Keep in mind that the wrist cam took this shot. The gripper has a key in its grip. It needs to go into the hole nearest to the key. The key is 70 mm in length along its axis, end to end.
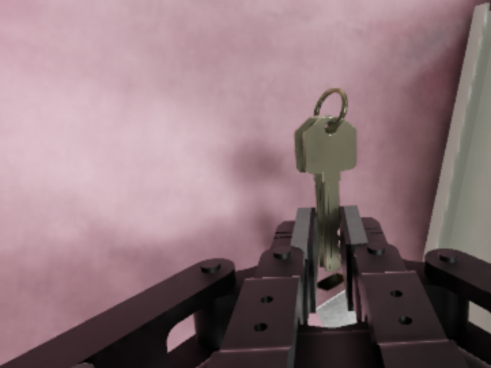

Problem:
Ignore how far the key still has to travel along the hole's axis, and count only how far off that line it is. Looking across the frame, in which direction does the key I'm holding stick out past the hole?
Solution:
To the right.

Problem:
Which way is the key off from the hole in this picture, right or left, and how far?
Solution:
Right, 1.1 mm

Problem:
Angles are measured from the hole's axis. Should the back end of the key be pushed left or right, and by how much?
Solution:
Left, 20°

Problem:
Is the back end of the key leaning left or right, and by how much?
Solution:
Right, 20°

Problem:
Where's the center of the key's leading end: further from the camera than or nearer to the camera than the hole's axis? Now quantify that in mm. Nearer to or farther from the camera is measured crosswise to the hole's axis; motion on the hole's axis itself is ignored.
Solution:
further, 1.5 mm

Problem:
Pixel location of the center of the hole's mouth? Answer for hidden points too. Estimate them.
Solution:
(331, 281)

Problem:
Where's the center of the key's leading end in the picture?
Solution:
(328, 269)

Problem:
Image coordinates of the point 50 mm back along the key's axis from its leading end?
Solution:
(325, 143)

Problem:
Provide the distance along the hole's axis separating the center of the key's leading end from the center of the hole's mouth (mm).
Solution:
4.3 mm

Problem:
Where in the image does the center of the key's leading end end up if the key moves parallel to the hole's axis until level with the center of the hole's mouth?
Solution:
(332, 278)

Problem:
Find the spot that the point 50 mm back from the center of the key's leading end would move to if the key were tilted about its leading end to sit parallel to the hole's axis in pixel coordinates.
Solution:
(278, 153)
